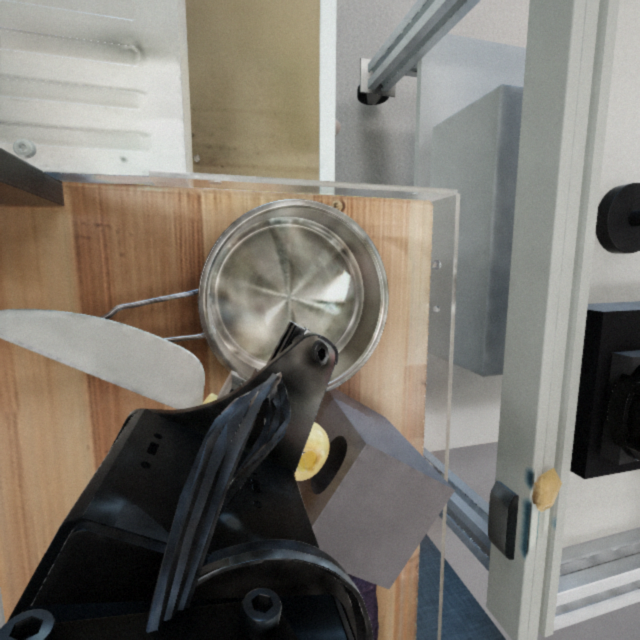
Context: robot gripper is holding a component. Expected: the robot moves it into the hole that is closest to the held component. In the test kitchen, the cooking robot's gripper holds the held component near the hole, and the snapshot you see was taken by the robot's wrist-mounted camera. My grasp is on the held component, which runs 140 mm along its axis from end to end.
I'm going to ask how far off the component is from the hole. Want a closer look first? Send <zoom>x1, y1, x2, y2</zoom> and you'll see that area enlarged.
<zoom>70, 280, 380, 590</zoom>
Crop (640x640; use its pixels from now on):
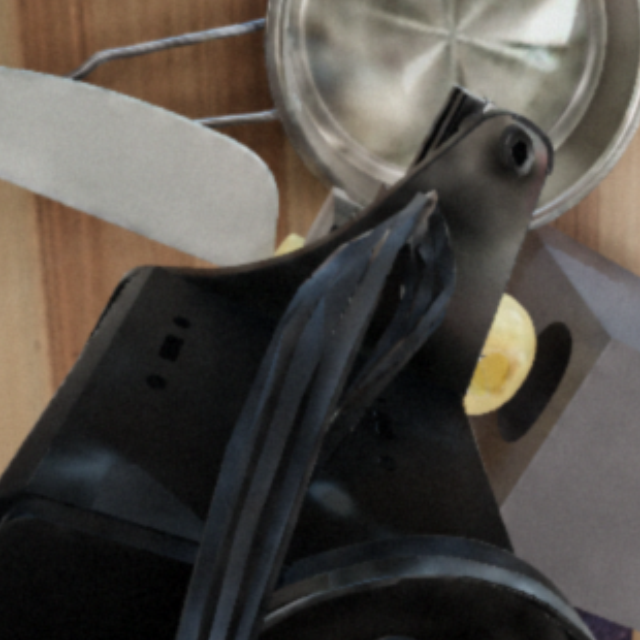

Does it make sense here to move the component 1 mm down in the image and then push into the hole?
Not yet. Swing the component's back end 6° toward the camera, pivoting on its leading end. Then make that move, and slide it straight in.
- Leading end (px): (524, 372)
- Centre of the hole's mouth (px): (533, 380)
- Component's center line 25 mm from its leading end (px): (422, 323)
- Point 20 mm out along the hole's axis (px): (457, 342)
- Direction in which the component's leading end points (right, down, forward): [0.85, 0.49, 0.21]
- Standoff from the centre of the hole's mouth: 3 mm
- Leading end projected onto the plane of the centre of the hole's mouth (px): (535, 378)
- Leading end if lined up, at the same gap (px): (522, 375)
